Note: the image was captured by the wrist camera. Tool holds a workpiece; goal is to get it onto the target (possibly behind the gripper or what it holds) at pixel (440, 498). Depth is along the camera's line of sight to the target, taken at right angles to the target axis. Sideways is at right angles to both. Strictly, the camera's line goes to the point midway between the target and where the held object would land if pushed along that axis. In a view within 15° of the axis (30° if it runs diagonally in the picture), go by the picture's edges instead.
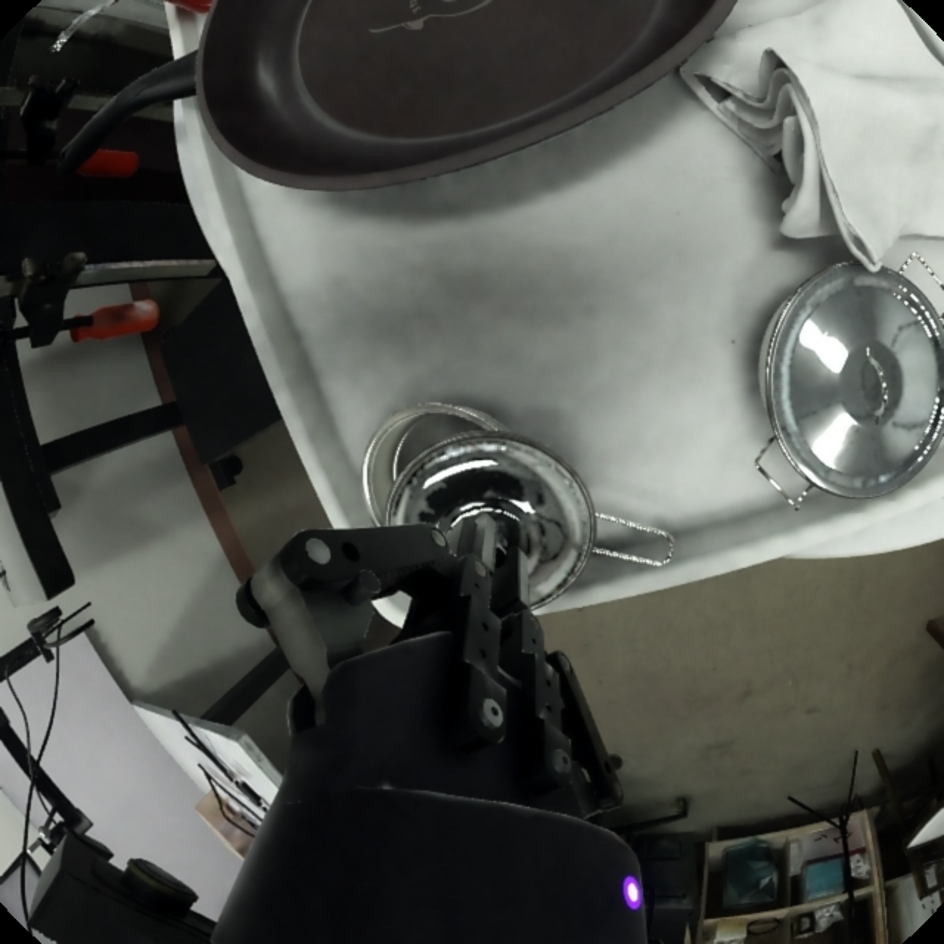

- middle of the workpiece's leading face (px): (489, 533)
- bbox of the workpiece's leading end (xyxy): [384, 429, 595, 615]
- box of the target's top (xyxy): [360, 404, 534, 580]
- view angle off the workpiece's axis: 30°
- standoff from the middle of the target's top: 23 mm
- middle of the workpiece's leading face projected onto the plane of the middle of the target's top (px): (504, 512)
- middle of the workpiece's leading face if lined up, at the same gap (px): (420, 517)
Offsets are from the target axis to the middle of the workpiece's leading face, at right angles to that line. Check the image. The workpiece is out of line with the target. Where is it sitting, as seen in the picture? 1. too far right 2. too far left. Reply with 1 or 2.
1
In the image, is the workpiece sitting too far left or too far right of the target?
Right
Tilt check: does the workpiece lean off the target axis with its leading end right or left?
left
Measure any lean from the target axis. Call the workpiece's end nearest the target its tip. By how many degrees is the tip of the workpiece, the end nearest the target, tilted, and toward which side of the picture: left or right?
13° to the left
